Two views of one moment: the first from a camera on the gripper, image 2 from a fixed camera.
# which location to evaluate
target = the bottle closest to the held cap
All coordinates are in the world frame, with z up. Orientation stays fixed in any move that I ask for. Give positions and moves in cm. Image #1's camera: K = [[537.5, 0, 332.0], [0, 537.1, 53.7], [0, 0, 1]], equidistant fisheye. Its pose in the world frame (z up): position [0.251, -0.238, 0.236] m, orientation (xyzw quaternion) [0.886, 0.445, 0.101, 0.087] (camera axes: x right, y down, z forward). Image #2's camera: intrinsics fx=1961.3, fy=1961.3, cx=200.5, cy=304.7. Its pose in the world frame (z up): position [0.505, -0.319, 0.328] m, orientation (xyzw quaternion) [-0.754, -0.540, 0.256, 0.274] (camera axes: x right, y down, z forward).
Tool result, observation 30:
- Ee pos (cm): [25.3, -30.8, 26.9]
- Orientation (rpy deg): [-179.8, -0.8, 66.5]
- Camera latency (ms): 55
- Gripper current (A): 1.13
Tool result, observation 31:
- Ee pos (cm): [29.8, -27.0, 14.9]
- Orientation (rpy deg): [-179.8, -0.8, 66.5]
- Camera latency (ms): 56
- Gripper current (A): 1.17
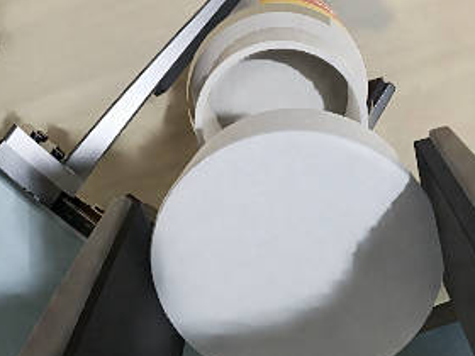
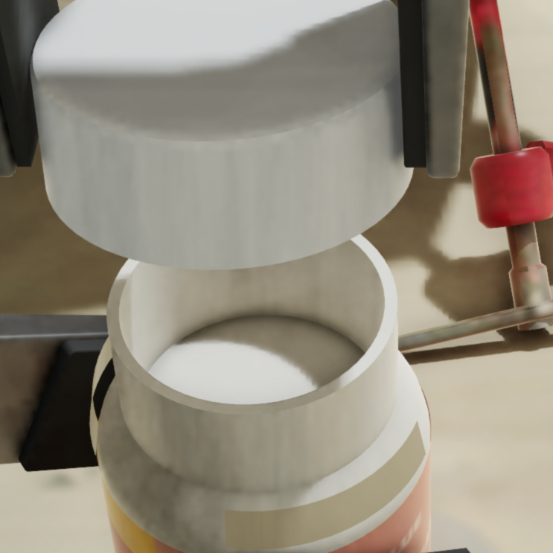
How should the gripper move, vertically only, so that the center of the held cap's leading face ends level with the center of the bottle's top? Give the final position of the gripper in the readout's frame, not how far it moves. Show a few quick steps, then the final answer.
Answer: Now at [29.8, -27.0, 14.9]
Move by [0.0, 0.0, -3.8]
x: 29.8 + 0.0 = 29.8
y: -27.0 + 0.0 = -27.0
z: 14.9 - 3.8 = 11.1
=> [29.8, -27.0, 11.1]
